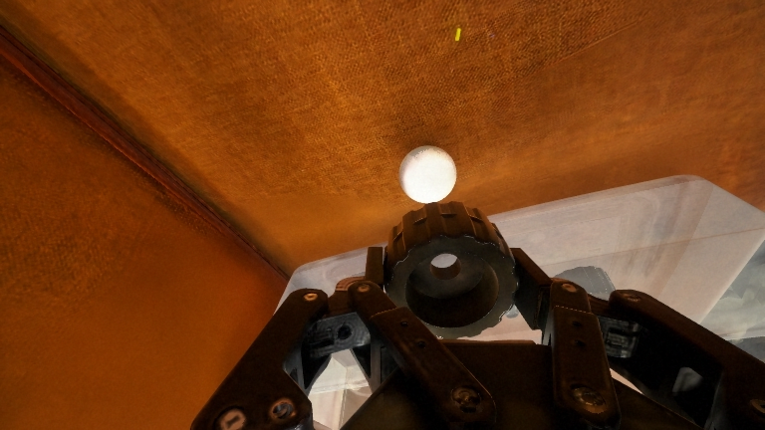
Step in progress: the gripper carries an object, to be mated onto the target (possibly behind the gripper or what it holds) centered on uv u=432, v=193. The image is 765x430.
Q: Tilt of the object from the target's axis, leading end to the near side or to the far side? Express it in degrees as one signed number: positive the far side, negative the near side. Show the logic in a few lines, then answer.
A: If it were straight, the object would be seen about 55° from end-on
It's seen about 32° from end-on
Its tail end leans 55 - 32 = 23° to the near side, so its leading end points to the far side
Final answer: 23

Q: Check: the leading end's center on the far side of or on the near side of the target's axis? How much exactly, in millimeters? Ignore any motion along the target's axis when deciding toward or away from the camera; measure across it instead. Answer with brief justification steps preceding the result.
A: Leading end at [442, 254], target at [432, 193]
Gap along the axis ≈ 42.6 mm
Pushed straight on, it lands at [429, 198]
Its miss has a component of 4.0 px to the far side
Scale that way ≈ 1.17 px/mm
Offset = 4.0 / 1.17 = 3.4 mm
Final answer: 3.4 mm to the far side

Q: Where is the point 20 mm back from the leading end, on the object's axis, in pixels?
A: [447, 276]

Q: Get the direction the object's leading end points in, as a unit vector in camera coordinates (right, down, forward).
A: [0.05, -0.40, 0.91]

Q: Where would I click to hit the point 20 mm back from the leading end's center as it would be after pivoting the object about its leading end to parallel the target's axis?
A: [450, 287]
